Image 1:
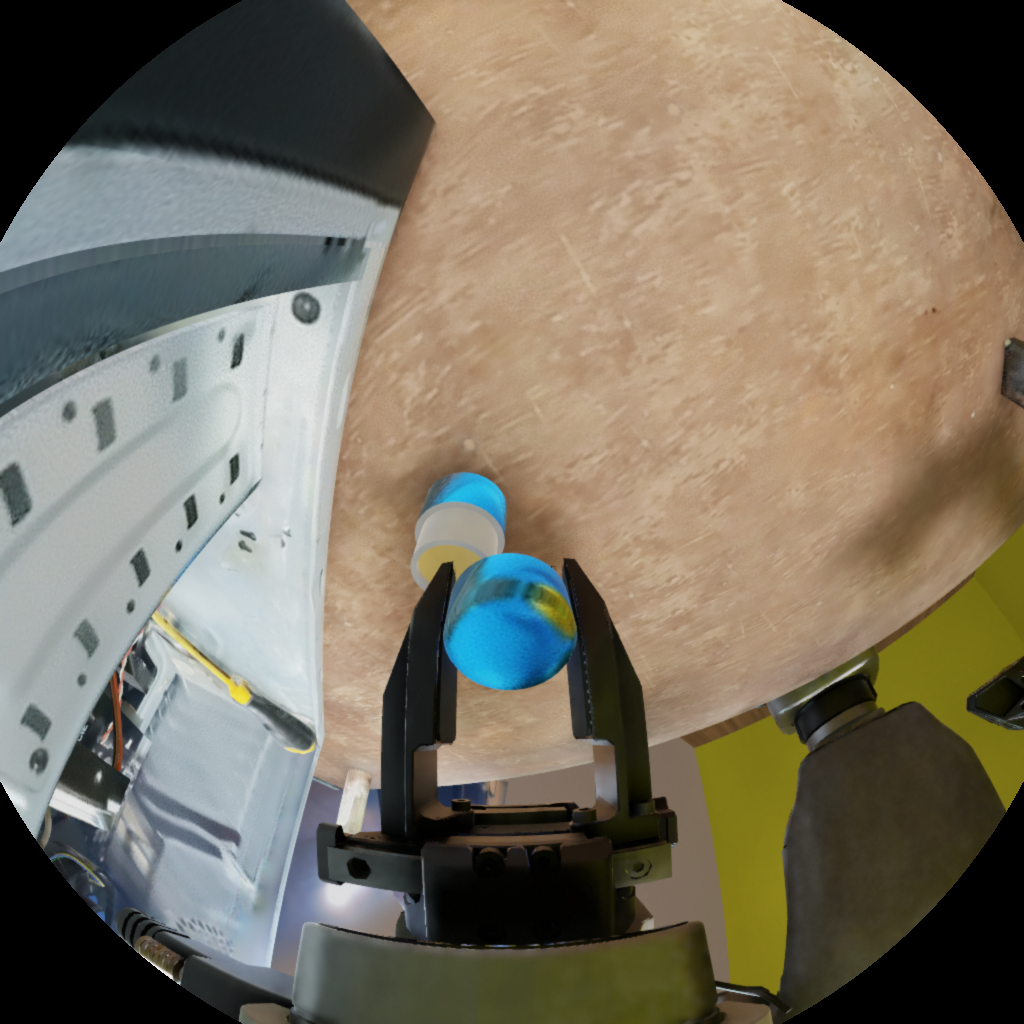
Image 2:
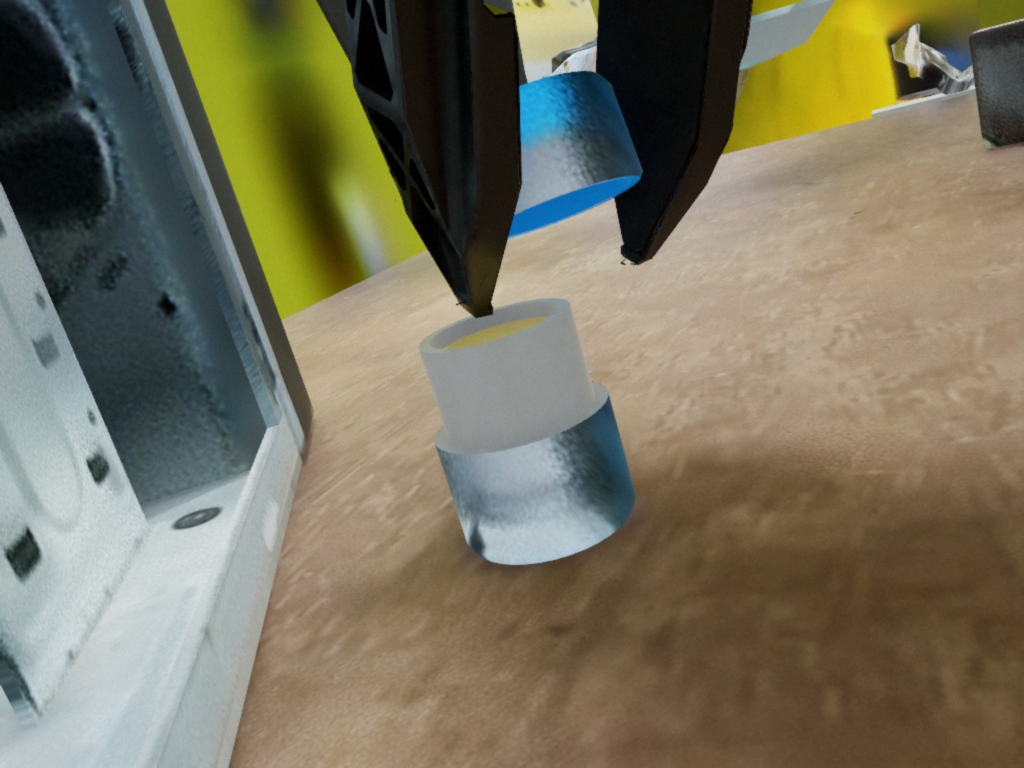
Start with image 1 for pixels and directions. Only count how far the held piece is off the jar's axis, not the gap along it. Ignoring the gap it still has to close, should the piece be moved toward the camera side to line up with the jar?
No
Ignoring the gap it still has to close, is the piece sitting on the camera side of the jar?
Yes
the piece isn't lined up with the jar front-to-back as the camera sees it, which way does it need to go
back, away from the camera
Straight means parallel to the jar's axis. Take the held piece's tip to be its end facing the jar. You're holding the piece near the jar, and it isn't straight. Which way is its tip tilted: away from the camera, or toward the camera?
away
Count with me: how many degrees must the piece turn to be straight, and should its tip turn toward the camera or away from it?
15.2 degrees, toward the camera.
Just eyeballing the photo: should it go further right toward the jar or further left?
It should go further left.
